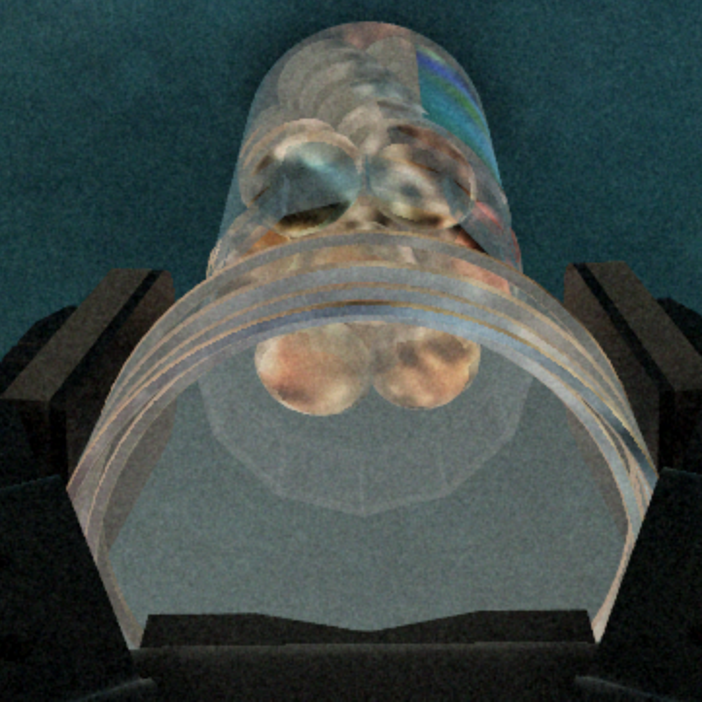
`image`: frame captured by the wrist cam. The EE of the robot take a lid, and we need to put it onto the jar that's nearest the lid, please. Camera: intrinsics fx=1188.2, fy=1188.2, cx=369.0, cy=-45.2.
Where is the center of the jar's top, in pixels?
[365, 354]
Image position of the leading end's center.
[367, 496]
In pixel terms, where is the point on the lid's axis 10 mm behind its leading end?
[369, 558]
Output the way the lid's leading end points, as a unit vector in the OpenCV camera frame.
[-0.02, -0.10, 0.99]
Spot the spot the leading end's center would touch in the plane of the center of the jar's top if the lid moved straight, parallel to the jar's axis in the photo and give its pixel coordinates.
[358, 293]
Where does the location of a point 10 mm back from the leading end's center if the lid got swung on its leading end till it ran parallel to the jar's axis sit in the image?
[370, 561]
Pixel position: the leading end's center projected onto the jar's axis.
[377, 579]
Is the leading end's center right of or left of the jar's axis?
Left
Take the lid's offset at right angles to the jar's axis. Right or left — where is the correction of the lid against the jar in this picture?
Right
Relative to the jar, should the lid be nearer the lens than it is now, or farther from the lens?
Farther
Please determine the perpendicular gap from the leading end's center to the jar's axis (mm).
9 mm
